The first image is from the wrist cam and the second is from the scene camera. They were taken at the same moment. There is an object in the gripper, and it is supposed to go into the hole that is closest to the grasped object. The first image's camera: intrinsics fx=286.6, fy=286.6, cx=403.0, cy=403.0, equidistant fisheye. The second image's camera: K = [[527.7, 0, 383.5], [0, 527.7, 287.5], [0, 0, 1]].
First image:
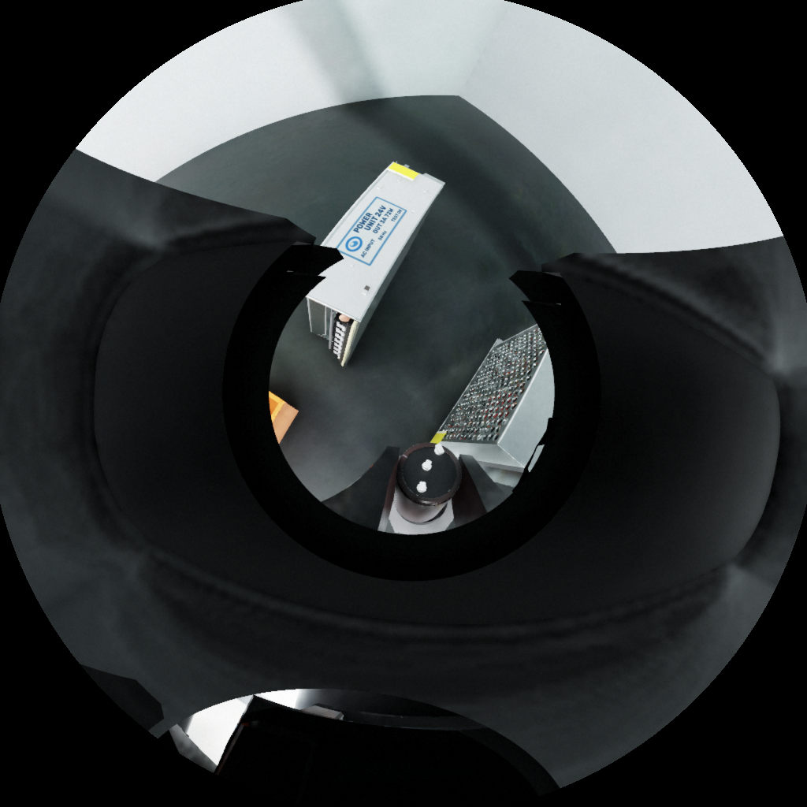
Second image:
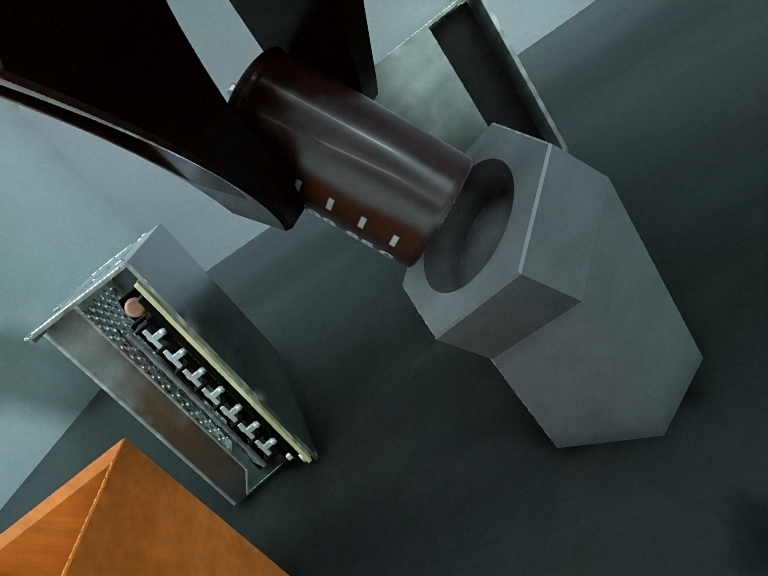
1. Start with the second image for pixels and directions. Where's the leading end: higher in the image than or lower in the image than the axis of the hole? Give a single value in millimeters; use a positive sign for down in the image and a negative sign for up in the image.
0.2
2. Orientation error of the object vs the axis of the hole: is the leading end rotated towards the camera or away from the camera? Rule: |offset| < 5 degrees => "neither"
towards
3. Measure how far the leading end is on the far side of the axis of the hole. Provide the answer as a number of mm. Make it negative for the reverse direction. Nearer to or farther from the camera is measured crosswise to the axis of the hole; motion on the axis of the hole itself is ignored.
-0.3
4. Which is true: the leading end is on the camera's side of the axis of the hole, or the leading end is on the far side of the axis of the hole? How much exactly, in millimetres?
camera's side, 0.3 mm
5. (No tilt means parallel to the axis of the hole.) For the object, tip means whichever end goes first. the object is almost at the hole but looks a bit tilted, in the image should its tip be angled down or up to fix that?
its tip should be angled up.
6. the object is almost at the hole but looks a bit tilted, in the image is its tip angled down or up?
its tip is angled down.
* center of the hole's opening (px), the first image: (420, 498)
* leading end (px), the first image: (418, 499)
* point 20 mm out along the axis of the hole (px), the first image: (414, 500)
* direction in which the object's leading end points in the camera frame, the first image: [-0.05, 0.54, 0.84]
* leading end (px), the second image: (442, 215)
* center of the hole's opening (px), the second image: (464, 225)
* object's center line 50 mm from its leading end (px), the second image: (250, 105)
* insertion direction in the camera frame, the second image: [0.86, 0.33, 0.40]
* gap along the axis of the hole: 6.5 mm
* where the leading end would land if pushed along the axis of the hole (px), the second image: (464, 226)
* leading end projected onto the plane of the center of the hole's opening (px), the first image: (420, 498)
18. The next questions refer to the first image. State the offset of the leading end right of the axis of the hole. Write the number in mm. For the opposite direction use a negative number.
-0.3
